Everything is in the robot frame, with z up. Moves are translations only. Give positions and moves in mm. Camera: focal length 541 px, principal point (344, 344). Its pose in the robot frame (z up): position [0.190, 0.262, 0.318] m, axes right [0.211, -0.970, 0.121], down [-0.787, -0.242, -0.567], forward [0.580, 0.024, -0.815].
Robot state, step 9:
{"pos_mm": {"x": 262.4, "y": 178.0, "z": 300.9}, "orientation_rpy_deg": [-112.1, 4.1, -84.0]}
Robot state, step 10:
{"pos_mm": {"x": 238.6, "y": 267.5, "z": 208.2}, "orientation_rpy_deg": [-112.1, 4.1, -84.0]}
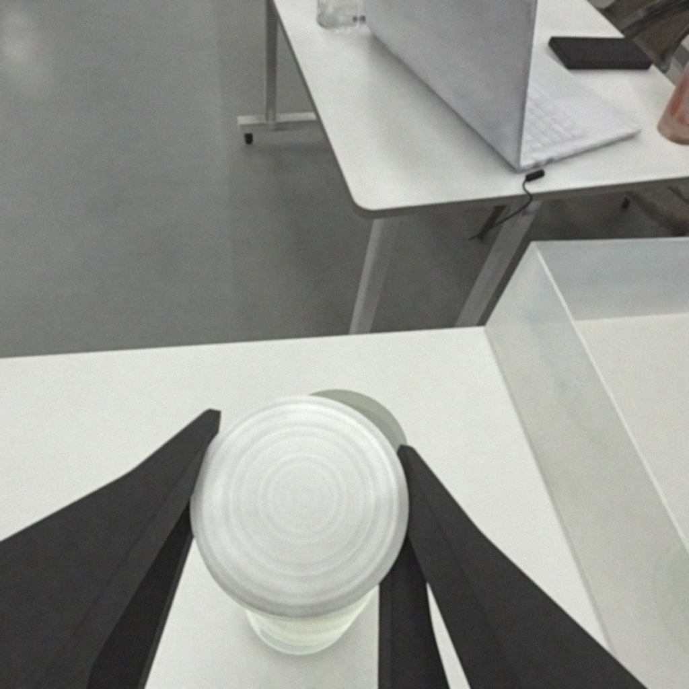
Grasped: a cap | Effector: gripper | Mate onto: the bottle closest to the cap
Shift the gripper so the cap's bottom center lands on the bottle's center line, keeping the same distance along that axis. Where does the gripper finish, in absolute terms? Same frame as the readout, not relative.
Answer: {"x": 259.8, "y": 261.7, "z": 208.2}

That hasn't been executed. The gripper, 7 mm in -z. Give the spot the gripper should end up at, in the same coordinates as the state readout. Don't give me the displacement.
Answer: {"x": 238.6, "y": 267.5, "z": 201.2}

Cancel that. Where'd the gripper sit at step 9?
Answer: {"x": 262.4, "y": 178.0, "z": 300.9}
